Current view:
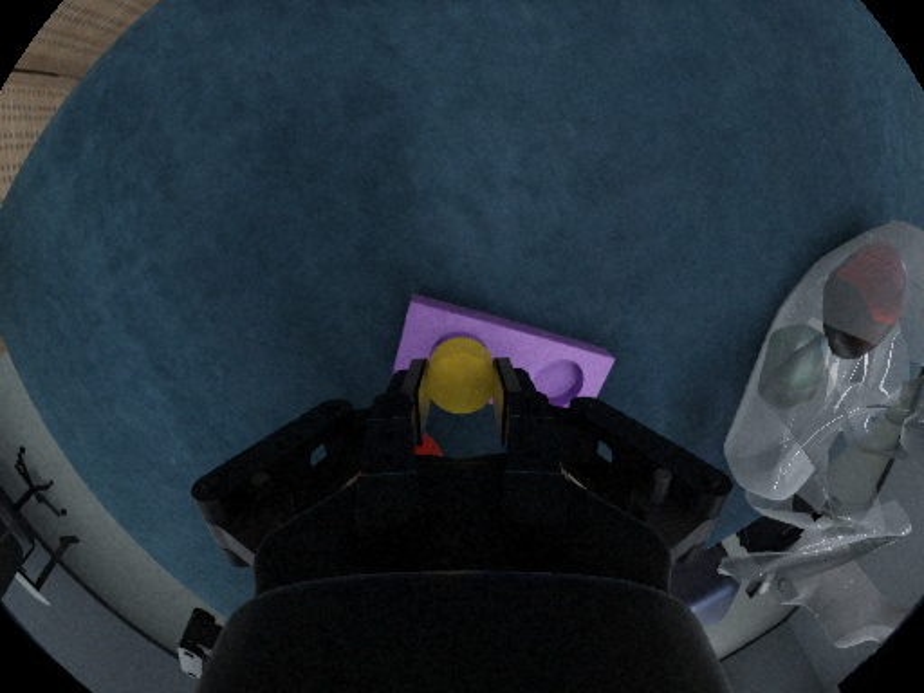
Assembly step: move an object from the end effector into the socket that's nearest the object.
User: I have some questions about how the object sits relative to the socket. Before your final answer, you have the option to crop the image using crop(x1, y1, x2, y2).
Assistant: crop(360, 240, 550, 430)
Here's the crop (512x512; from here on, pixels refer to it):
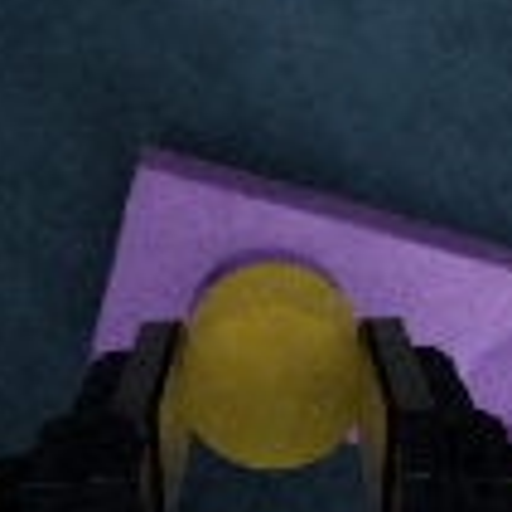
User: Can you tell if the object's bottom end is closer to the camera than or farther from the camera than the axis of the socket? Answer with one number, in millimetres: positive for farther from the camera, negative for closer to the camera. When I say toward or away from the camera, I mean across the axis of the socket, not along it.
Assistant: -9.7
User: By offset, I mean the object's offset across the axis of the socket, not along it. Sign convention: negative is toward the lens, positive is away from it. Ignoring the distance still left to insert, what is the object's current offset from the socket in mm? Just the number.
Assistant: -9.7
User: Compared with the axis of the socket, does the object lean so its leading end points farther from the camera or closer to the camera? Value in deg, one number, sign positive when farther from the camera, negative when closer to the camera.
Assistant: 2
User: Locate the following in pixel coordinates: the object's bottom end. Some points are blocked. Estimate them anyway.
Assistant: (273, 342)
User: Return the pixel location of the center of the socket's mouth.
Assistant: (267, 321)
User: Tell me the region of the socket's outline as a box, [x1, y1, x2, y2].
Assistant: [187, 246, 345, 391]
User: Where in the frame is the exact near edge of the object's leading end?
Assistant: (264, 262)
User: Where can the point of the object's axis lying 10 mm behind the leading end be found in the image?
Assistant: (272, 369)
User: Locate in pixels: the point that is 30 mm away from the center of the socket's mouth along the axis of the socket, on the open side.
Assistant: (275, 393)
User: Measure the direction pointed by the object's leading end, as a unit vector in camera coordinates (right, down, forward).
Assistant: [0.01, -0.37, 0.93]
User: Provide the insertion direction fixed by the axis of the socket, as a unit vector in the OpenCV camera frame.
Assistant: [-0.06, -0.39, 0.92]
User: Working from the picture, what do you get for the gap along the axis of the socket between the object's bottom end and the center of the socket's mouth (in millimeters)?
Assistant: 29.7
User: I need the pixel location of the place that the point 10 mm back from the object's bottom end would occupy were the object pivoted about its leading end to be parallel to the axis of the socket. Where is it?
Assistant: (277, 370)
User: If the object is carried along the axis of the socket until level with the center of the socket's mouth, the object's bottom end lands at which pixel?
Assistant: (265, 276)
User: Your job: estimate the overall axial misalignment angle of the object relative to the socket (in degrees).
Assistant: 4
